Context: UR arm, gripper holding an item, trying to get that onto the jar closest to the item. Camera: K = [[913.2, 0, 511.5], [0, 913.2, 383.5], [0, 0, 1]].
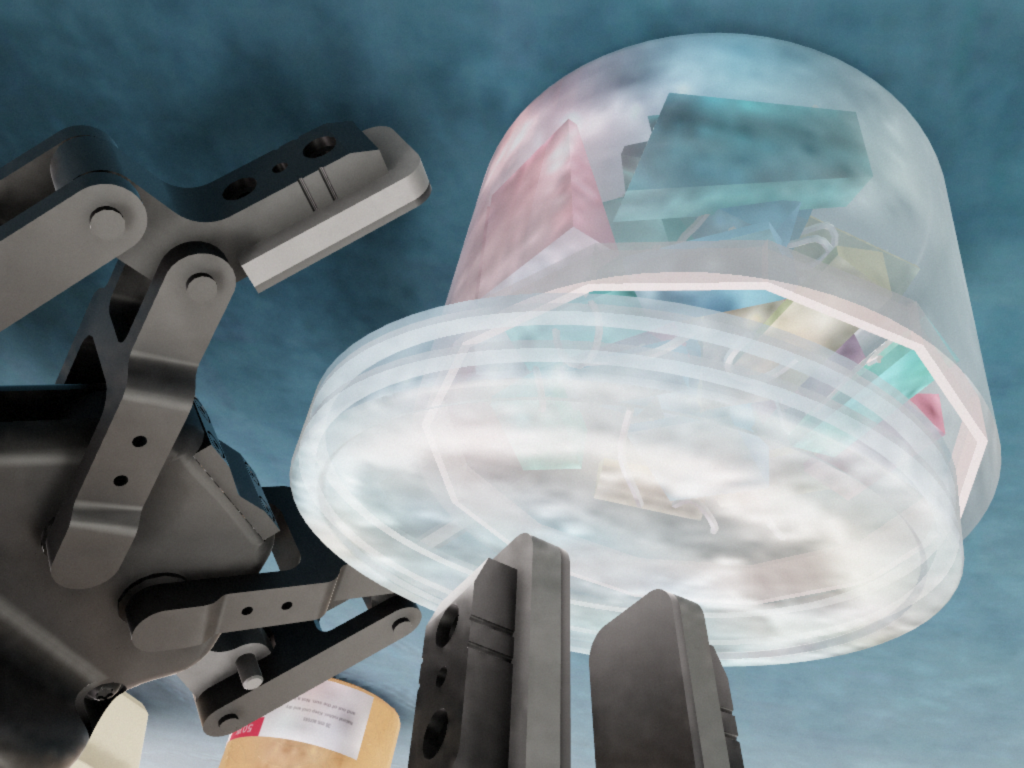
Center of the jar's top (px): [686, 475]
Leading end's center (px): [614, 490]
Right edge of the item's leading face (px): [942, 529]
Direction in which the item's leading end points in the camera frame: [0.18, -0.83, 0.53]
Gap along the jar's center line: 8.9 mm
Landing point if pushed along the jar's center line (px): [619, 447]
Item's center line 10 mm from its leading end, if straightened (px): [608, 543]
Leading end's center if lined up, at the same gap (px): [684, 519]

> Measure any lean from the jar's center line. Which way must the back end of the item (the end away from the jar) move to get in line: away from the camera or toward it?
Toward it

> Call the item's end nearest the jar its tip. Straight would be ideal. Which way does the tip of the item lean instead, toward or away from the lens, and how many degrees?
Toward the lens, 7°

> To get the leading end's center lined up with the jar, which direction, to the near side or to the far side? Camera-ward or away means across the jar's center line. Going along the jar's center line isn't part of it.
Far side

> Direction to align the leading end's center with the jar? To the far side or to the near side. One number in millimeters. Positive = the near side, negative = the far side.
-6.4

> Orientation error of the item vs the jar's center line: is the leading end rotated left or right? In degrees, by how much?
Right, 1°

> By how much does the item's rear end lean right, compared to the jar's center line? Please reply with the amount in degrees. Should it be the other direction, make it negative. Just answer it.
-1
